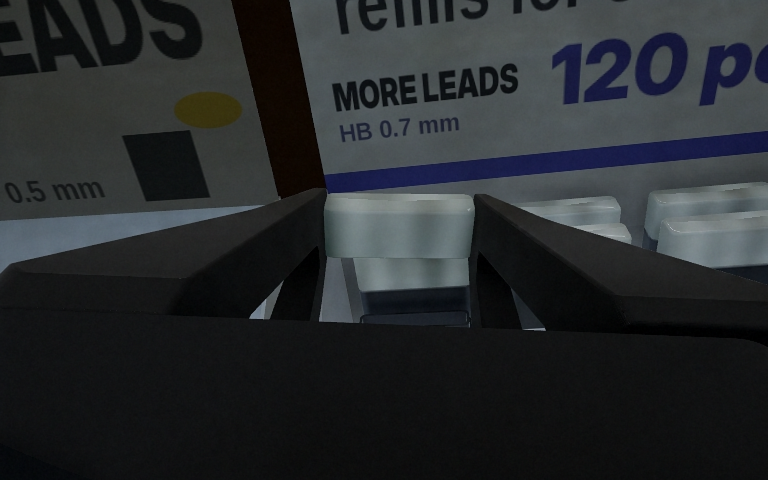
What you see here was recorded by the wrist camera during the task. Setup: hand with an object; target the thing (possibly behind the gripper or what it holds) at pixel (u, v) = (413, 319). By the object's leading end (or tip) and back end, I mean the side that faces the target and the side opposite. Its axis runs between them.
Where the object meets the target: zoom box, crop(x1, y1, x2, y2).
crop(180, 100, 560, 480)
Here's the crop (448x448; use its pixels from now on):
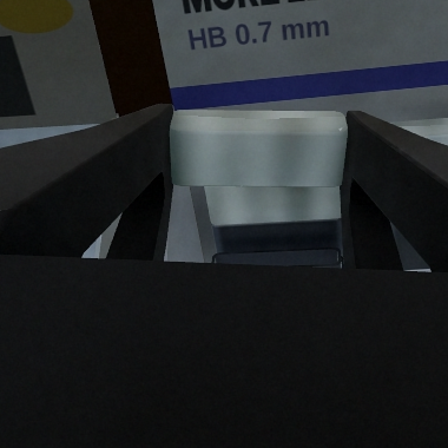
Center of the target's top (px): (275, 258)
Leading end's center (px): (256, 175)
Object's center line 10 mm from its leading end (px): (257, 128)
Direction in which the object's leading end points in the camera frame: [-0.01, 0.84, 0.54]

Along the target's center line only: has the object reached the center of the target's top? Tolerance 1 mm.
No
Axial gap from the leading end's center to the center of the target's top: 34.4 mm
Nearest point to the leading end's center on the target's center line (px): (261, 132)
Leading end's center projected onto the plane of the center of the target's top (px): (272, 306)
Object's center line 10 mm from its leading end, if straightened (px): (251, 129)

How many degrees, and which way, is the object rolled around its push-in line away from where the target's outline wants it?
4° counterclockwise.

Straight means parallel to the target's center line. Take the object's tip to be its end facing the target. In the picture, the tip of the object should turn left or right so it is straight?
right

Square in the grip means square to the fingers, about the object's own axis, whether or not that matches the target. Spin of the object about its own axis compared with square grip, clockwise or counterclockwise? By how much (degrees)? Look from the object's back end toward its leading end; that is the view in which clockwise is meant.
2 deg counterclockwise

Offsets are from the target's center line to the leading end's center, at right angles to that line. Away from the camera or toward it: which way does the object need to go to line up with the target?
away

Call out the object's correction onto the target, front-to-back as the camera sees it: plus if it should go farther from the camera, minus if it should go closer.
+15.3 mm
